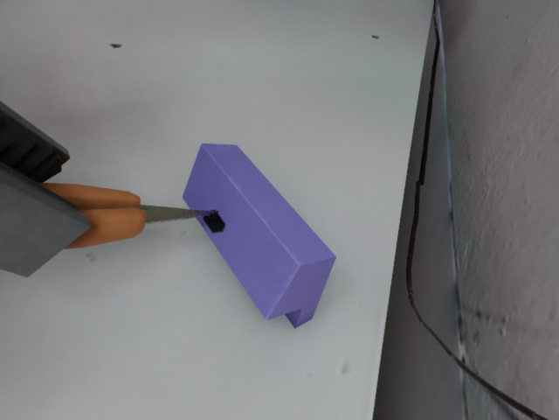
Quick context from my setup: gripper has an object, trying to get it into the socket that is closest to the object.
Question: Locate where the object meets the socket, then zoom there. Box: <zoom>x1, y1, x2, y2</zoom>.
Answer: <zoom>130, 140, 270, 280</zoom>
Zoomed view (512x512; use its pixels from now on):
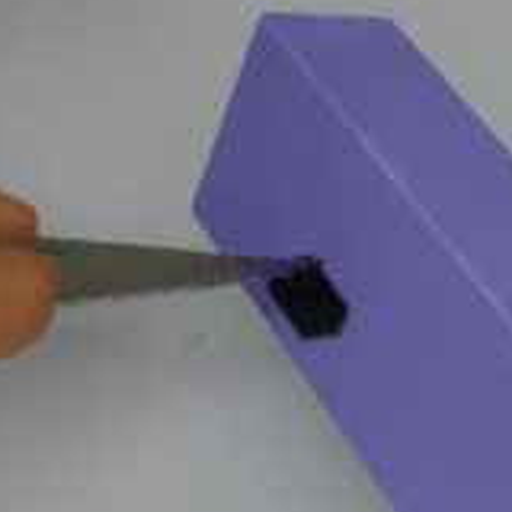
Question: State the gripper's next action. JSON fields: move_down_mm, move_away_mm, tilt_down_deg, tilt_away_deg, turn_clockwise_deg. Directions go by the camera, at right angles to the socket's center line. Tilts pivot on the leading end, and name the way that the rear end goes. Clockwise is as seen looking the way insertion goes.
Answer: {"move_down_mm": 2.8, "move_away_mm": 5.6, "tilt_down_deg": 4, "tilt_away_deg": -4, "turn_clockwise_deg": 0}
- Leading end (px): (321, 267)
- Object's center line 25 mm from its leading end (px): (59, 271)
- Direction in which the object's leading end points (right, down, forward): [0.78, -0.01, 0.62]
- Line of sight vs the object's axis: 60°
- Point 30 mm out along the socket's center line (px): (5, 330)
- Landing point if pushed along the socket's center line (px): (336, 266)
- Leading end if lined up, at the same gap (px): (292, 299)
